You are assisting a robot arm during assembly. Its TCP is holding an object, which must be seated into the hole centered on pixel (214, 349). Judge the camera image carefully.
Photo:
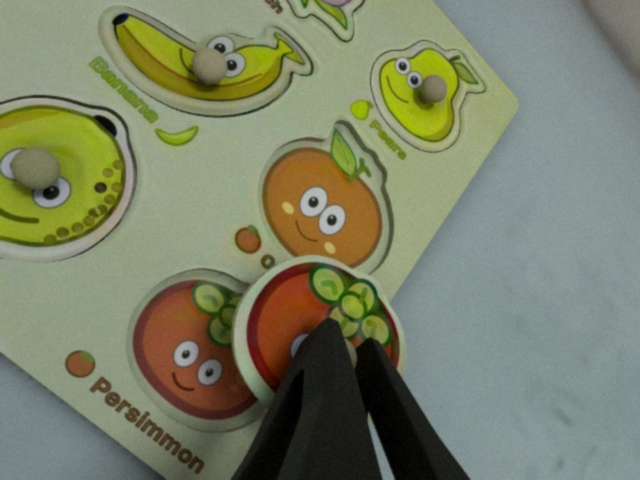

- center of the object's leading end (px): (321, 341)
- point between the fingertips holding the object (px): (340, 340)
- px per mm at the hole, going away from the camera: 3.1
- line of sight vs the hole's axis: 12°
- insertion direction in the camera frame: [-0.42, 0.20, 0.89]
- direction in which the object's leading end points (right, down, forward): [-0.36, 0.08, 0.93]

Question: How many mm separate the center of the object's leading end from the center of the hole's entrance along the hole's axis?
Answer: Can't tell exactly when looking along the axis: probably 20 to 37 mm. A side view would help.
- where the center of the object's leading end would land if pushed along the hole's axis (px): (286, 342)

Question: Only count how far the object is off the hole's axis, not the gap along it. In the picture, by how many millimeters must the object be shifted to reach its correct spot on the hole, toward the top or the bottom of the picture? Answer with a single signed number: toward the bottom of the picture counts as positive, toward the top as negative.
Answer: +2.4 mm

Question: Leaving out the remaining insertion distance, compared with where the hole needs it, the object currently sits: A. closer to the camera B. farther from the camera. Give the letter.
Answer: B

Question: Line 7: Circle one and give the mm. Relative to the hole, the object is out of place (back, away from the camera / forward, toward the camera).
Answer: Back, away from the camera, 24.5 mm

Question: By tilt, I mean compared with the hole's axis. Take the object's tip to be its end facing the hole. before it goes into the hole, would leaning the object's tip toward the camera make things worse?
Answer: no

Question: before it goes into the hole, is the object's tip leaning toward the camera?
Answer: no

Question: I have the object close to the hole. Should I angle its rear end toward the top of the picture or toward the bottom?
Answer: Top

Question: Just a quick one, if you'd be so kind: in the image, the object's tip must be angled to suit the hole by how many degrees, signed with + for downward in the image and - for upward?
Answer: +7°
